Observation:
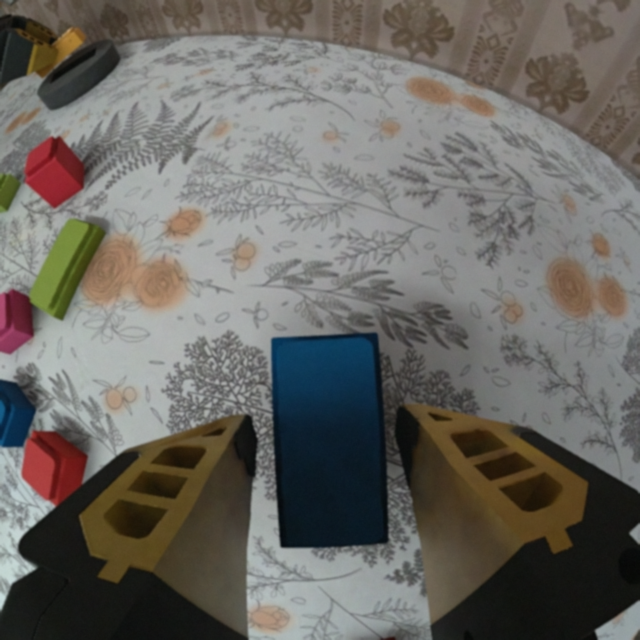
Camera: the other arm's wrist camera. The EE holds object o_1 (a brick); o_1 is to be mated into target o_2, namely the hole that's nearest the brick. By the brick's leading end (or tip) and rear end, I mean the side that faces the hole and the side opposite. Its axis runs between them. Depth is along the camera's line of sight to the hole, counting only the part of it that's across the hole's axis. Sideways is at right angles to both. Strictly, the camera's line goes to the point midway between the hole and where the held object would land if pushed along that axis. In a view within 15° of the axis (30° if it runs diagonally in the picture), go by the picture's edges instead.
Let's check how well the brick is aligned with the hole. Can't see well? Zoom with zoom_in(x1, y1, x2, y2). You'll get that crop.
zoom_in(0, 0, 110, 110)
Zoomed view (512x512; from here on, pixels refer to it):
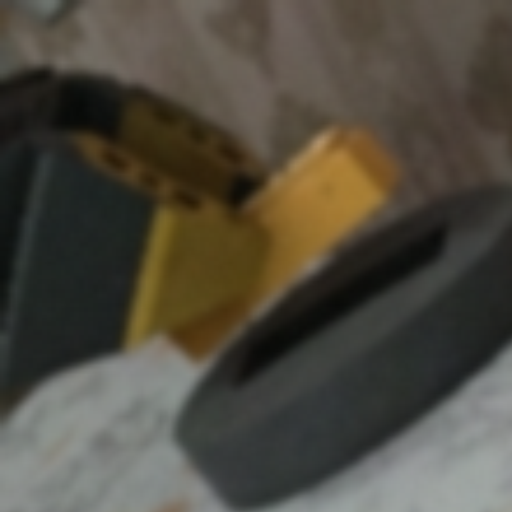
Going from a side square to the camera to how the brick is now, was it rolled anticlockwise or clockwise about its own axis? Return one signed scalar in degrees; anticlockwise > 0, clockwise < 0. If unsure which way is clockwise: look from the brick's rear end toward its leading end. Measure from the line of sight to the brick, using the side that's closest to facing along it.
-16
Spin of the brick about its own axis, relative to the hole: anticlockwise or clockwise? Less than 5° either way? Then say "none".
none
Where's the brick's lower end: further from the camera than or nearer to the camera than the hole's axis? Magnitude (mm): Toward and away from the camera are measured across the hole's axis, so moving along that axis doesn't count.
Hard to tell from this view: probably between 9 mm nearer and 14 mm further. A closer look or another angle would help.
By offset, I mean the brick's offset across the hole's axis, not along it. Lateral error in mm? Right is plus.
-4 mm
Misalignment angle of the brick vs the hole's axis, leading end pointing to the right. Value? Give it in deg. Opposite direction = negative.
+9
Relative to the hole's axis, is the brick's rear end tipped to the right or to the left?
left
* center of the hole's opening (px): (340, 302)
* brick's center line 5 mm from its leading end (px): (287, 254)
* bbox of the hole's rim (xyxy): [231, 220, 450, 393]
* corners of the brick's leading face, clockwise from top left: (220, 331), (402, 171), (387, 198), (197, 370)
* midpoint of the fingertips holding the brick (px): (277, 241)
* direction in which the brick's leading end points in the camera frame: [0.22, 0.26, 0.94]
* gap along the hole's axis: 18 mm
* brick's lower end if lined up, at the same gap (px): (310, 254)
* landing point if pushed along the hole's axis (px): (328, 314)
